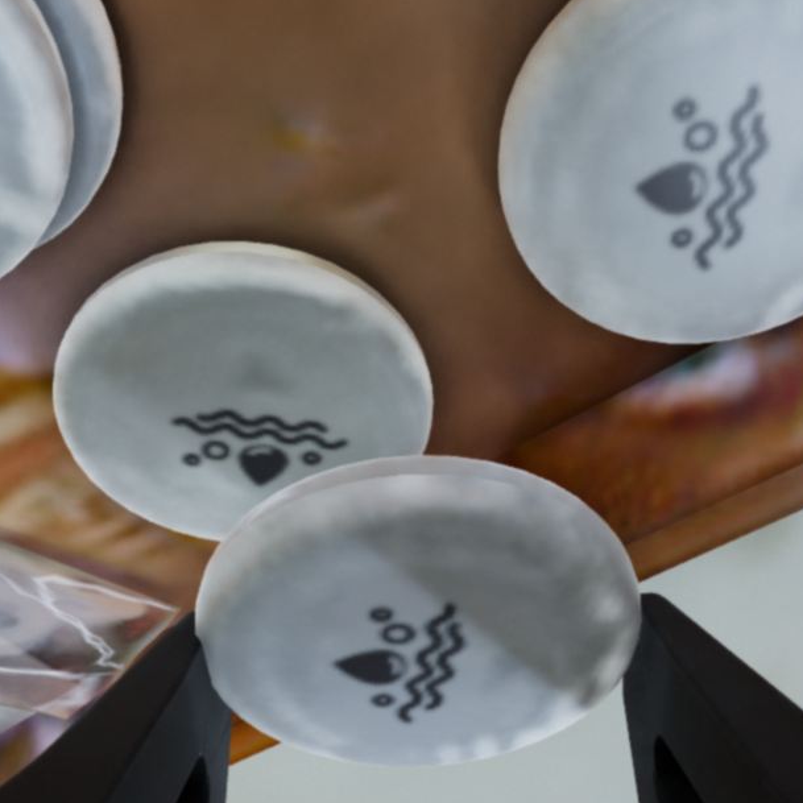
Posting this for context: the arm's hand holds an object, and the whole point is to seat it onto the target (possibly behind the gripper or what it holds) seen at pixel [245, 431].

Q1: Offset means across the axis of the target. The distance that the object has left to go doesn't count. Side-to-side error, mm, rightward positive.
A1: 19 mm
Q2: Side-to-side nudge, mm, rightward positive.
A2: -19 mm
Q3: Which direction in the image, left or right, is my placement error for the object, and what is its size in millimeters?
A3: Right, 19 mm
